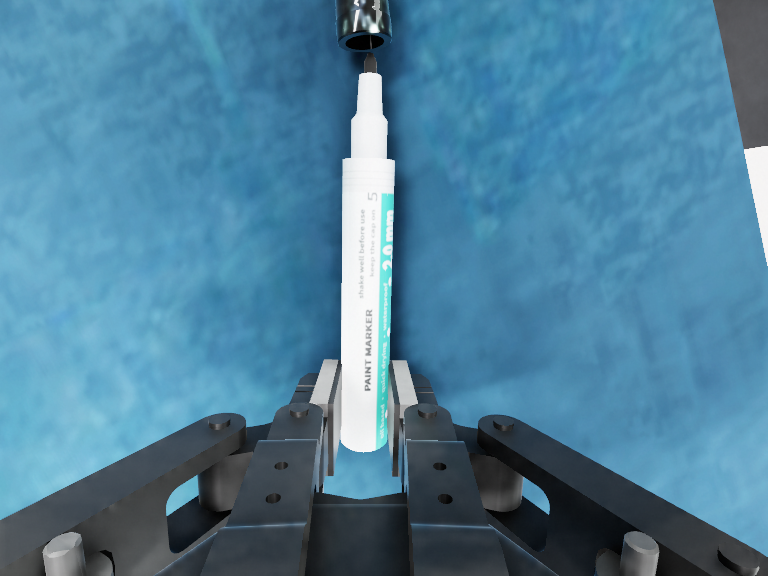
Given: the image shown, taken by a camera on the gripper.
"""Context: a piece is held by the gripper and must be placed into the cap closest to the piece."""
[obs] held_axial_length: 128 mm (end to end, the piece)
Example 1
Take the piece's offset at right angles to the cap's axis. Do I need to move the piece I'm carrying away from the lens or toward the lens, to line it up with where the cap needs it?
I need to move it toward the lens.
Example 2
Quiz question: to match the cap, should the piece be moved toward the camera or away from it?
Toward it
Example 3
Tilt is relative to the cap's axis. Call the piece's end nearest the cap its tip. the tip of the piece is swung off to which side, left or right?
right
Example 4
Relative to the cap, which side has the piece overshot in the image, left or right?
Right
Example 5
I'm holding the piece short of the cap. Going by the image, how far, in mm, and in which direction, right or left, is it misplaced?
1.5 mm, right
